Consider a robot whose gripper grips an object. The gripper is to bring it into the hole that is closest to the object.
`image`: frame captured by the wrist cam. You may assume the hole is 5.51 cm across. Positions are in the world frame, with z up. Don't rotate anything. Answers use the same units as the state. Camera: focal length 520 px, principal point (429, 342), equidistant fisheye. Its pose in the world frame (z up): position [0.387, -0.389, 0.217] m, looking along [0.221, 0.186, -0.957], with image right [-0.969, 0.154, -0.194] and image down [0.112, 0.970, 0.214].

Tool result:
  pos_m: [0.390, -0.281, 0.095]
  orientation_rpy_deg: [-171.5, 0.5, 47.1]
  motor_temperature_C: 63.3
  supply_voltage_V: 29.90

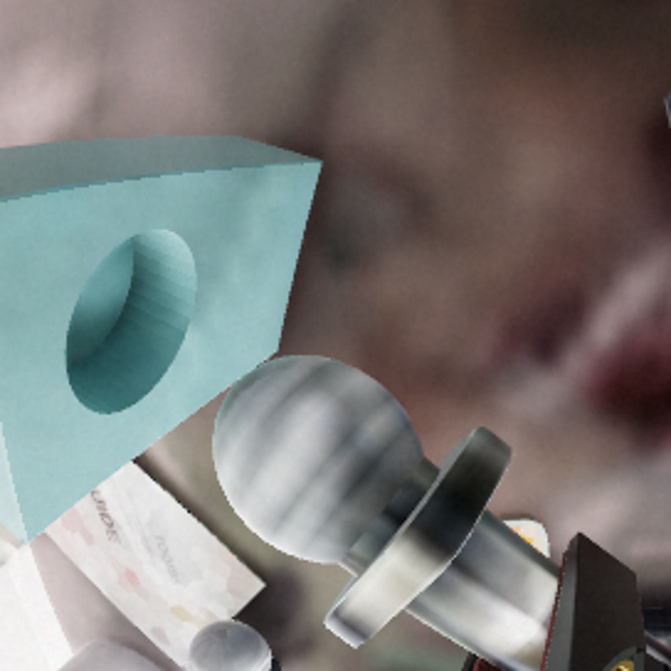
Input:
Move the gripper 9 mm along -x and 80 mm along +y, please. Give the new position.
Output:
[0.381, -0.201, 0.095]
